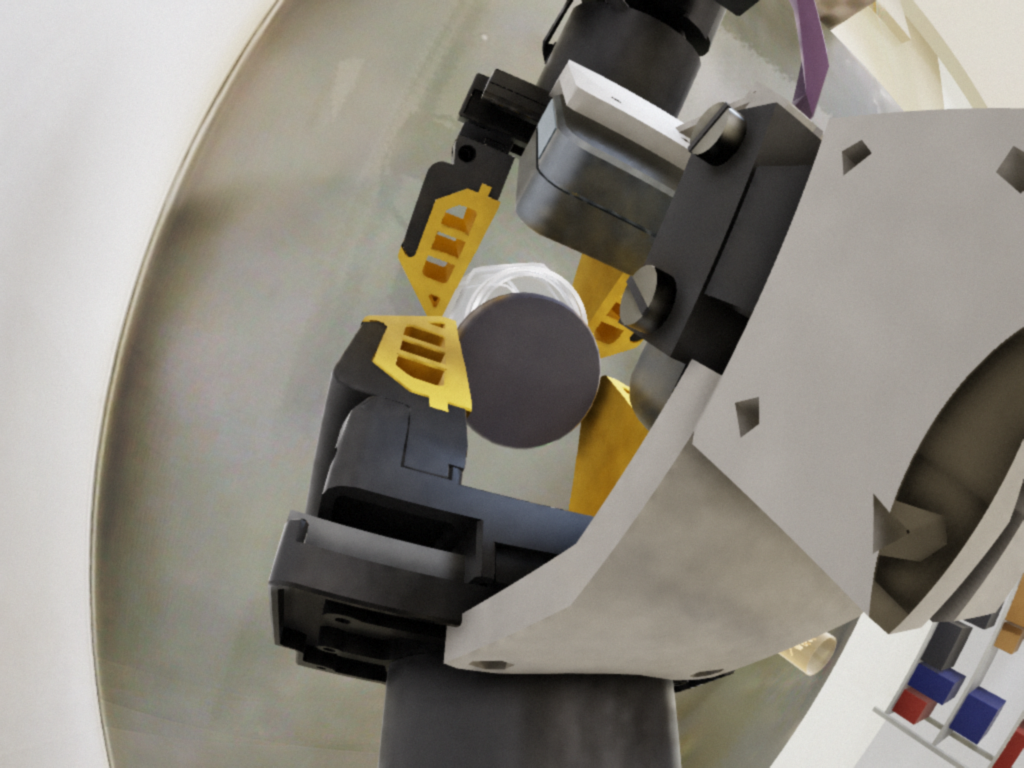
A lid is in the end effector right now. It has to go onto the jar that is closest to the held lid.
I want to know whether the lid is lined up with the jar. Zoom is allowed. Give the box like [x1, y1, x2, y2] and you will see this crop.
[390, 230, 720, 560]
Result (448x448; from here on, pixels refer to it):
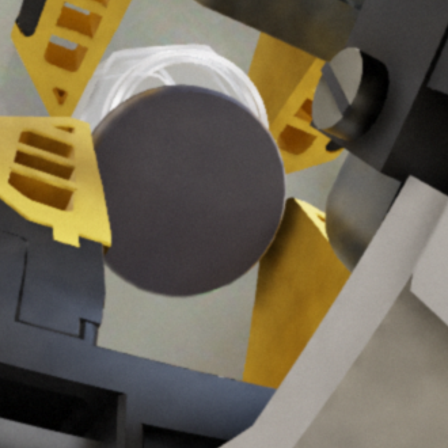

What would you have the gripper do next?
Swing the lid's tail end 4° toward the top of the picture, pivoting on its leading end. Shift the lid 14.3 mm toward the top of the picture and 5.0 mm away from the viewer. Then guide it straight on.
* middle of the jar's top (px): [191, 133]
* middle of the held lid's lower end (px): [178, 189]
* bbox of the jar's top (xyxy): [107, 48, 269, 217]
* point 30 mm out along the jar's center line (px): [235, 131]
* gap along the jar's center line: 9.7 mm
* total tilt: 4°
